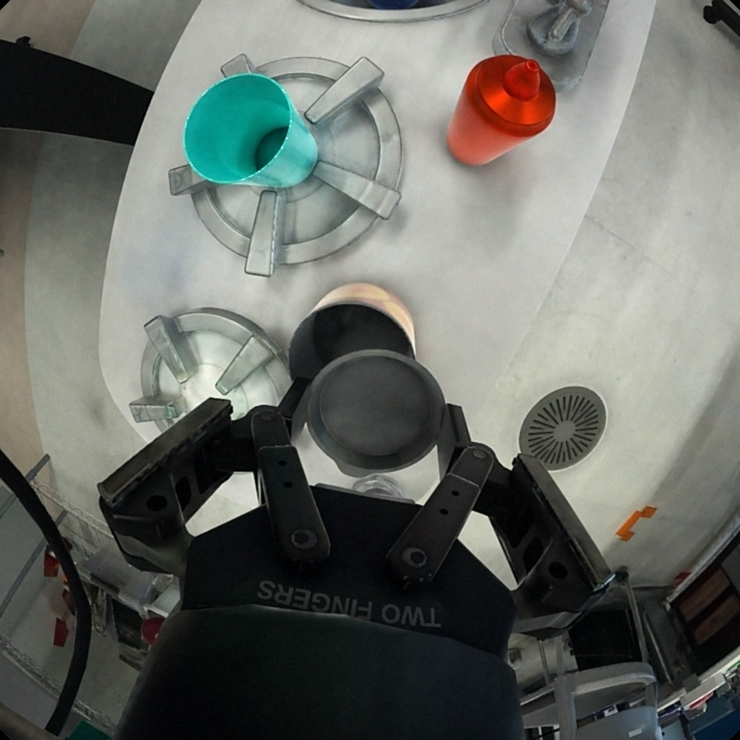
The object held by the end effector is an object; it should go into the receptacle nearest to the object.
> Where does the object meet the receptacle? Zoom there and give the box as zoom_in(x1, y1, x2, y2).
zoom_in(240, 300, 530, 590)
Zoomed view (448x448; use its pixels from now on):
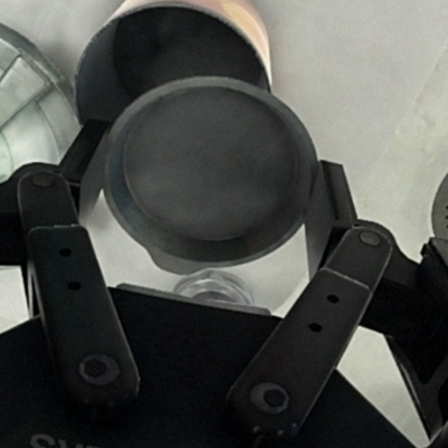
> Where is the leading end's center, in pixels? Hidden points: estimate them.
[210, 167]
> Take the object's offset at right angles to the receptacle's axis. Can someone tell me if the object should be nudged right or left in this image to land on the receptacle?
It should be nudged left.
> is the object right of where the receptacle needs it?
yes
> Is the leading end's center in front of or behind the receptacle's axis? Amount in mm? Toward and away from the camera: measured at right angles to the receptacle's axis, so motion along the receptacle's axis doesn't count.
16.2 mm behind
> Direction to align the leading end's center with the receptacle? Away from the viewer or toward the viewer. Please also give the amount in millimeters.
16.2 mm toward
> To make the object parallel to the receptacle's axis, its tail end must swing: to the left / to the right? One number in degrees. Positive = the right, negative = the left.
-1
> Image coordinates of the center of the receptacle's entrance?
[170, 102]
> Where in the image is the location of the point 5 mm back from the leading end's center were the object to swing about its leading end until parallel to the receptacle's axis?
[209, 175]
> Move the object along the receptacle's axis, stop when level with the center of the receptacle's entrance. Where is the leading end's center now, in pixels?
[211, 159]
